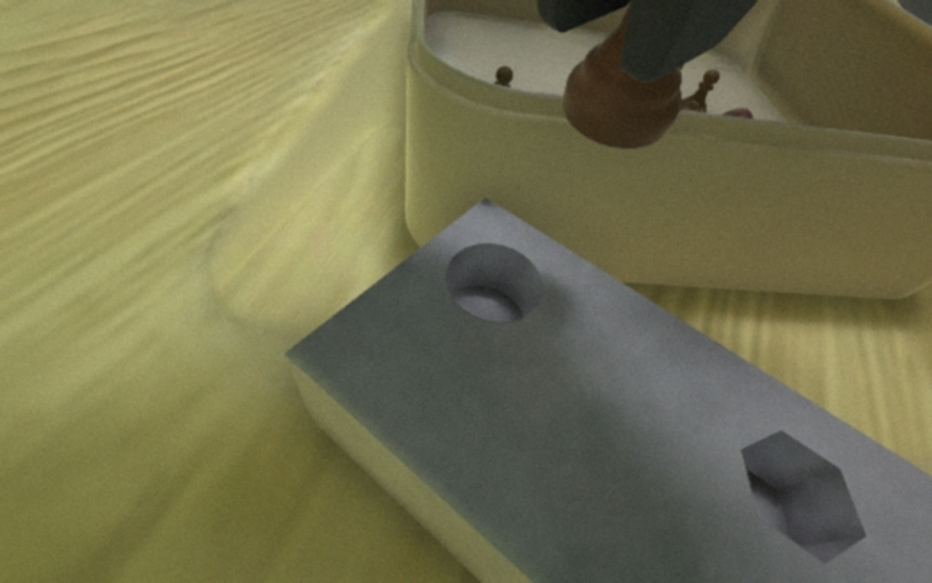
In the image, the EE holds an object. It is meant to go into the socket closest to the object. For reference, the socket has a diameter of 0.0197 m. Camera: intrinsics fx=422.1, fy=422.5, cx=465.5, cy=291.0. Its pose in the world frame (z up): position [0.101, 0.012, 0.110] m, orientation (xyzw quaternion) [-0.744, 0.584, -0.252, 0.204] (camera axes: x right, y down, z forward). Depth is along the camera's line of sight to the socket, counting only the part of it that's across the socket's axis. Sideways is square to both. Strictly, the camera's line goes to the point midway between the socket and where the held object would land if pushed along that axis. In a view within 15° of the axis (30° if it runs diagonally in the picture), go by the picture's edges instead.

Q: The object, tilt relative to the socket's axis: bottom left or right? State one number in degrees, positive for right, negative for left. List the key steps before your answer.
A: Bottom at (614, 113)
10 mm back along its center line: (644, 41)
If it were straight, that would be at (648, 37)
The difference has a component of 3.0 px left
At about 8.26 px/mm, that's 3.0 / 8.26 = 0.4 mm
Its back end leans asin(0.4 / 10) = 2° that way, so its bottom points right
=> 2

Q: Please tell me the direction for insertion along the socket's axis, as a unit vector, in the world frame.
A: [0.00, 0.00, -1.00]

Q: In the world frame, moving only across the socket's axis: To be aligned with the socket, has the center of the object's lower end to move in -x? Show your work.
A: Move right ≈ -8.7 mm, along [-0.16, -0.99, 0.00]
Move away from the camera ≈ -7.6 mm, along [0.99, -0.16, 0.00]
x: -8.7 × -0.16 + -7.6 × 0.99 = -6.1 mm
=> yes

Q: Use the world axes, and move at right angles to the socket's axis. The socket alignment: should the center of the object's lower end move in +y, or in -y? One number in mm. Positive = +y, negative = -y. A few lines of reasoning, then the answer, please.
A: Move right ≈ -8.7 mm, along [-0.16, -0.99, 0.00]
Move away from the camera ≈ -7.6 mm, along [0.99, -0.16, 0.00]
y: -8.7 × -0.99 + -7.6 × -0.16 = 9.8 mm
=> 9.8

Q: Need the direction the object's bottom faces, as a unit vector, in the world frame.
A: [0.13, -0.06, -0.99]

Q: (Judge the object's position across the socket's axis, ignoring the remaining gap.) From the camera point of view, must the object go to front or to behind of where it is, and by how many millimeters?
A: To front, 7.6 mm

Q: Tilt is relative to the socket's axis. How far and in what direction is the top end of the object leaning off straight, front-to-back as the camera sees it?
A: 8° toward the camera

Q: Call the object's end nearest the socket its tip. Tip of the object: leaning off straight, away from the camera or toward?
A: Away
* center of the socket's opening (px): (494, 279)
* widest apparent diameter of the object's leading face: 111 px
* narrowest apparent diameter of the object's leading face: 67 px
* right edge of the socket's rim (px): (541, 297)
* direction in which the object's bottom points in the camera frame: [-0.06, 0.51, 0.86]
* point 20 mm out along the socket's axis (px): (518, 202)
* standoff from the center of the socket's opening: 34.6 mm
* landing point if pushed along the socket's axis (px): (545, 268)
